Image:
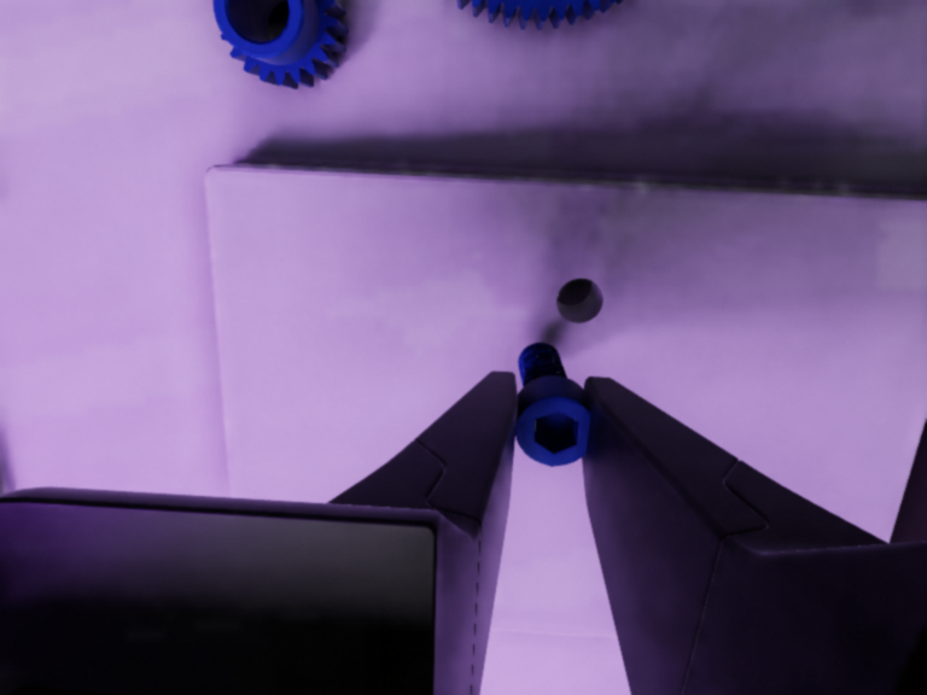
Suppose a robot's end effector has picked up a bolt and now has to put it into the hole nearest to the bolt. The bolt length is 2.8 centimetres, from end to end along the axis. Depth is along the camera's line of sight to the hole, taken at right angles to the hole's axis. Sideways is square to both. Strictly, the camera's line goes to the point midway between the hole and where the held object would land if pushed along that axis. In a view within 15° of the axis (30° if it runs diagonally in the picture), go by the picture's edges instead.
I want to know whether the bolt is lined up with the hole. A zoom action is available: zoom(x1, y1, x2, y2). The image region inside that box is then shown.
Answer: zoom(450, 240, 670, 460)
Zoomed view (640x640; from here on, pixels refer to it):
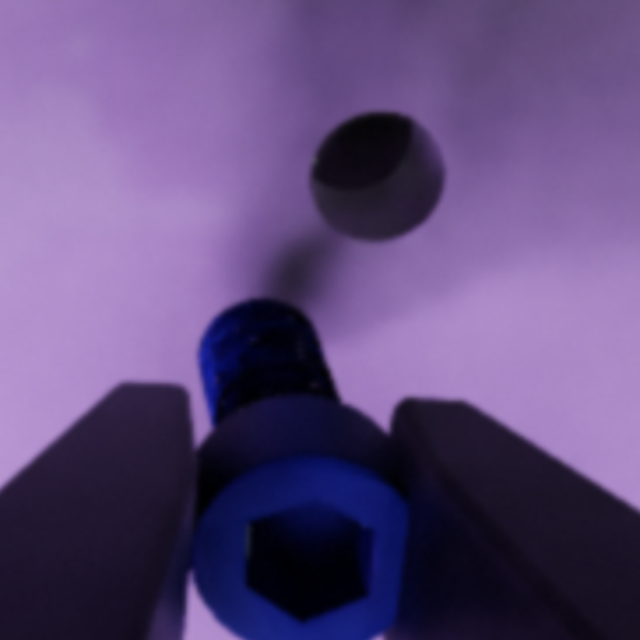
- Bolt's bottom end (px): (259, 351)
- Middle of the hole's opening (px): (378, 177)
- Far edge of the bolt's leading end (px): (280, 403)
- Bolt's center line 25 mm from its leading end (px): (283, 531)
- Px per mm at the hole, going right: 14.8
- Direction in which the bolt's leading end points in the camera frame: [0.06, -0.38, 0.92]
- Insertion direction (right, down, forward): [0.03, -0.31, 0.95]
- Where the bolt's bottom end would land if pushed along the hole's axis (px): (253, 327)
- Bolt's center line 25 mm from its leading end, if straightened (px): (295, 500)
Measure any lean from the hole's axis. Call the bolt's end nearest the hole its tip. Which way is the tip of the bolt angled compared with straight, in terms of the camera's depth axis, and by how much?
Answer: Toward the camera, 4°
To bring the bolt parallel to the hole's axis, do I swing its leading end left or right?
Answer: Left
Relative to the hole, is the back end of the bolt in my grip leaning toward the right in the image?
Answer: No
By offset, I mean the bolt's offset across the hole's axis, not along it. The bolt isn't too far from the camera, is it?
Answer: Yes, it is.
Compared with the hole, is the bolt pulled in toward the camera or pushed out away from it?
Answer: Pushed out
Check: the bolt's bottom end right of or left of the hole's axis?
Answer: Left
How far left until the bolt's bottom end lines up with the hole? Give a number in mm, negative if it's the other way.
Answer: -11.8
